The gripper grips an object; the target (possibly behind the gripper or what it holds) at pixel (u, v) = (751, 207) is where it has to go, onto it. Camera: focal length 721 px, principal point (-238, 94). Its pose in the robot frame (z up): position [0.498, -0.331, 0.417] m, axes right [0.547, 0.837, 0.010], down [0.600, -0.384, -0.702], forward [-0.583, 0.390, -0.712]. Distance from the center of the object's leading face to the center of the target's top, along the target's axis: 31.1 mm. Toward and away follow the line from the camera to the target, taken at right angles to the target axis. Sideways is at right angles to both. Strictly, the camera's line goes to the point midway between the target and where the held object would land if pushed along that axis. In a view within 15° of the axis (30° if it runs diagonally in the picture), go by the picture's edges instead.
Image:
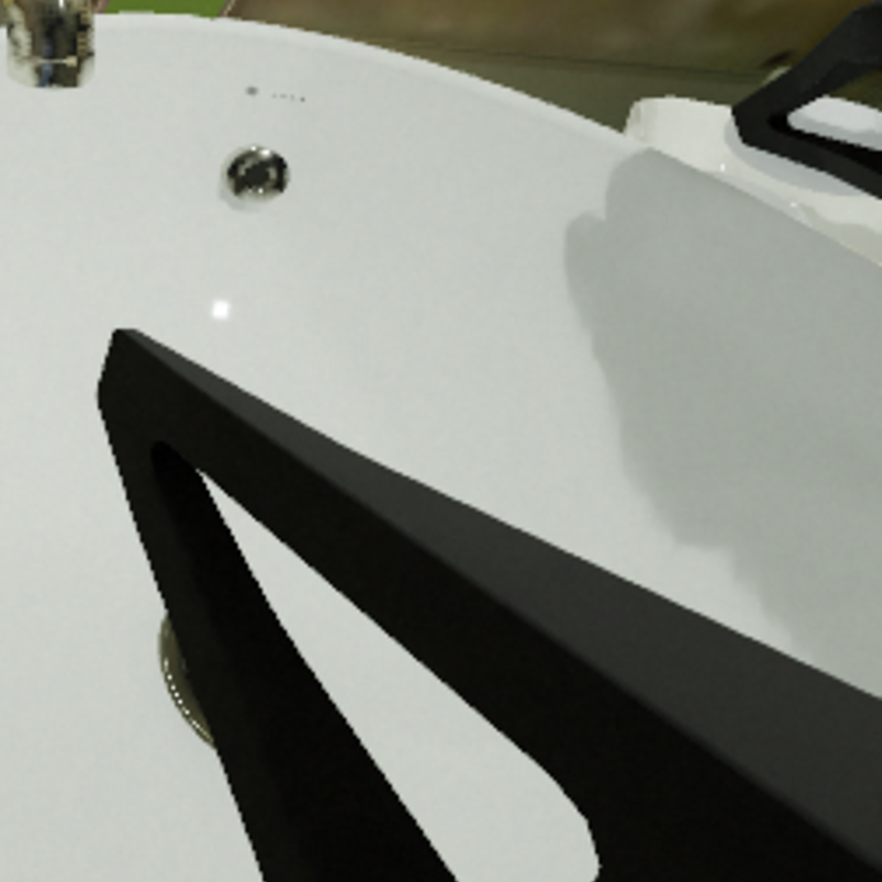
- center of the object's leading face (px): (810, 155)
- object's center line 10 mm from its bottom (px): (828, 136)
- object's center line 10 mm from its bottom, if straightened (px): (839, 137)
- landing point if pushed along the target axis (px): (729, 205)

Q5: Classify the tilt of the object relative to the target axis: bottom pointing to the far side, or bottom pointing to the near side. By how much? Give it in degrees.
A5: 12.3° to the far side

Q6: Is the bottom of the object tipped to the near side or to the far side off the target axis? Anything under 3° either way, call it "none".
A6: far side

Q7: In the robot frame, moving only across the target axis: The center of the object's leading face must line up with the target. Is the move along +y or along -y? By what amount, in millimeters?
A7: Unclear from this view: probably between 1.0 mm +y and 12.0 mm +y. A closer look or another angle would help.

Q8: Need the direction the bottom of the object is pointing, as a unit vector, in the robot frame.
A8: [0.22, 0.18, -0.96]

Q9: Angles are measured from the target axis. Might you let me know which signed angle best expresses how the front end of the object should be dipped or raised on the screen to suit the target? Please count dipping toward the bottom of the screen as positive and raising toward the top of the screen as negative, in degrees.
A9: -10.6°

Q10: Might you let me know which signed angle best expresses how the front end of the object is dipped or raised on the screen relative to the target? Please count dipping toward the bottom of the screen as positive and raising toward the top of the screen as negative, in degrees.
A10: +10.6°

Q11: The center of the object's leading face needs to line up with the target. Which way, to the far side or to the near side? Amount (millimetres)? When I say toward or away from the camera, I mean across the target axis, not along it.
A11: Hard to tell from this view: somewhere between 2.0 mm to the far side and 12.0 mm to the far side. A closer look or another angle would help.

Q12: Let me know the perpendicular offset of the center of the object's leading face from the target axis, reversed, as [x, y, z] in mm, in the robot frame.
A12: [5.2, 5.7, 0.0]

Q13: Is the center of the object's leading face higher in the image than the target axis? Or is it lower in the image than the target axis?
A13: higher

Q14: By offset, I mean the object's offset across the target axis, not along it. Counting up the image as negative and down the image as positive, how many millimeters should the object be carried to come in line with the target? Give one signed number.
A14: +4.1 mm
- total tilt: 16.2°
